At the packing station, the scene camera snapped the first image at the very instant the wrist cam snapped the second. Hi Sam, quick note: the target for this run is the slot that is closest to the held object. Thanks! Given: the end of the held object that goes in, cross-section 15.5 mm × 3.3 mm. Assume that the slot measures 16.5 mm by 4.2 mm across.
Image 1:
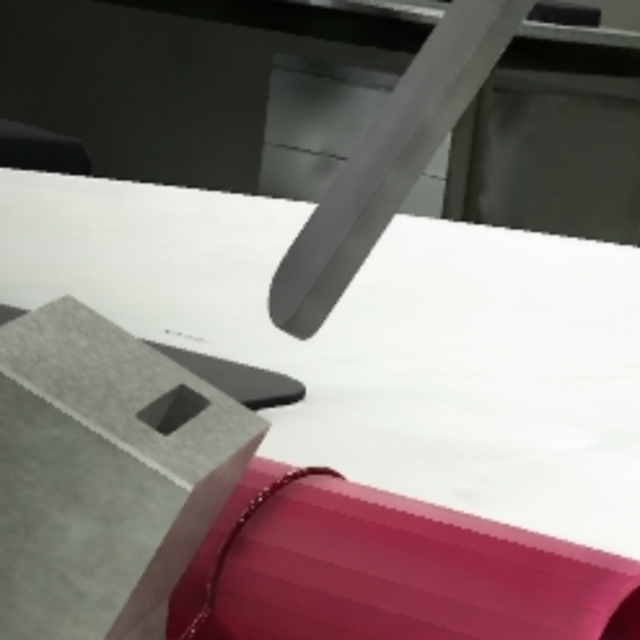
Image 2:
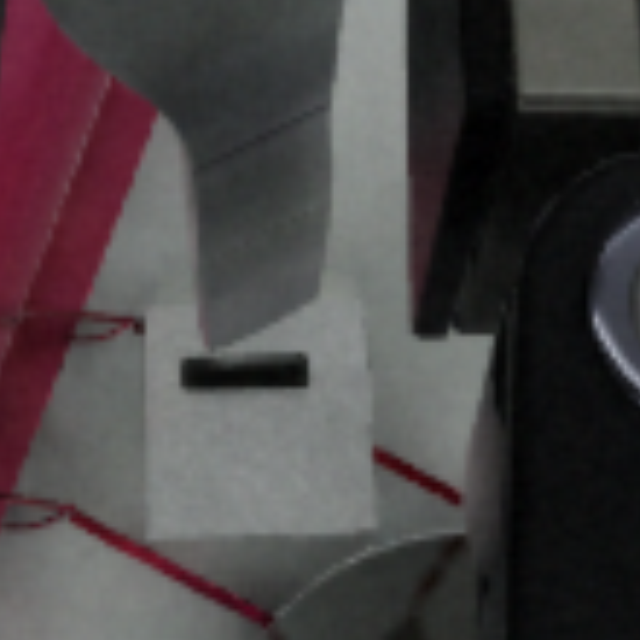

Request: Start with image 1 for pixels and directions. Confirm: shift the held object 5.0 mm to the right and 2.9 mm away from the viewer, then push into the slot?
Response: Not yet. That move goes the wrong way. Tilt the held object's tail end 2 deg to the left, pivoting on its leading end. Roll it 24 deg clockwise, as seen from its tail end. Move the held object 5.0 mm to the left and 2.9 mm away from the viewer. Then slide it straight in.
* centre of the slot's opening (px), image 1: [174, 409]
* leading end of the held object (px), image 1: [282, 321]
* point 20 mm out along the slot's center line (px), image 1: [265, 254]
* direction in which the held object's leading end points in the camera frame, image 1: [-0.56, 0.79, 0.24]
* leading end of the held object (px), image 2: [260, 315]
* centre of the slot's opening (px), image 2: [244, 371]
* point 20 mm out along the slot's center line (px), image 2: [244, 360]
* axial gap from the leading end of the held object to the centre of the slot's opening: 15.5 mm
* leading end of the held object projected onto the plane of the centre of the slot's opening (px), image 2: [259, 326]
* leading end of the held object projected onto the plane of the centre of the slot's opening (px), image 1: [211, 440]
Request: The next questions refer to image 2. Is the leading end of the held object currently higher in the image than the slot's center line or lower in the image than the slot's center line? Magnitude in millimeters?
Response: higher, 5.5 mm
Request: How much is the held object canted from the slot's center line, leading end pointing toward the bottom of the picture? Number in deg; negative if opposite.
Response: 2
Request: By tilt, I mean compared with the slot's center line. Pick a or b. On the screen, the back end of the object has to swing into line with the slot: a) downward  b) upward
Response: a
